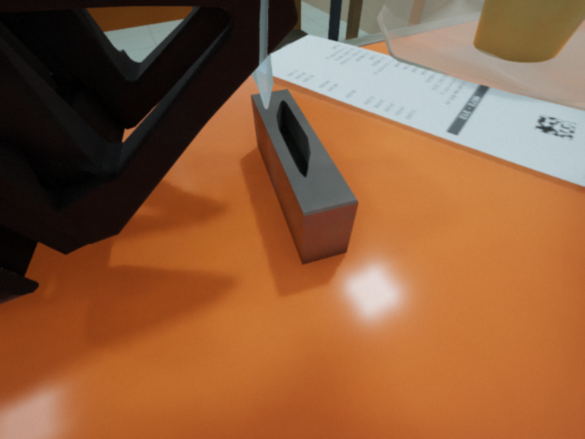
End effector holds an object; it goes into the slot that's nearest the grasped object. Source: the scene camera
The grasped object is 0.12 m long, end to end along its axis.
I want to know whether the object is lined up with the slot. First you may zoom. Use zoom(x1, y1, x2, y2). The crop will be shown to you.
zoom(160, 40, 380, 260)
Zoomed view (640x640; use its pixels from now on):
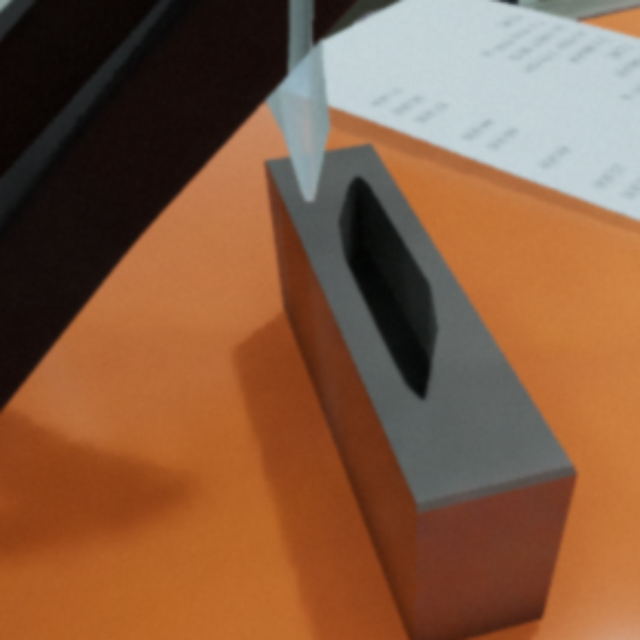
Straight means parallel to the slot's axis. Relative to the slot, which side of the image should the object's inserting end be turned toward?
Right
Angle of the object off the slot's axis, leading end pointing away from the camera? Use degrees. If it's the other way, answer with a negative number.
0.7
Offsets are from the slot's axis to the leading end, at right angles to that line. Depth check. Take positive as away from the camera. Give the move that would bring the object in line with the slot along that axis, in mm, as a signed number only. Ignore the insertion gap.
-1.1
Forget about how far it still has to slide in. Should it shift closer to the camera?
Yes
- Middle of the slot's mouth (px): [386, 271]
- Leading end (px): [281, 96]
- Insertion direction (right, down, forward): [0.02, 0.64, 0.77]
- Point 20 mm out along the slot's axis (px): [383, 117]
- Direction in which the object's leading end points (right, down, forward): [-0.03, 0.63, 0.77]
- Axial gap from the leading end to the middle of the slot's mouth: 22.3 mm
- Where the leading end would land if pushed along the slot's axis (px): [300, 271]
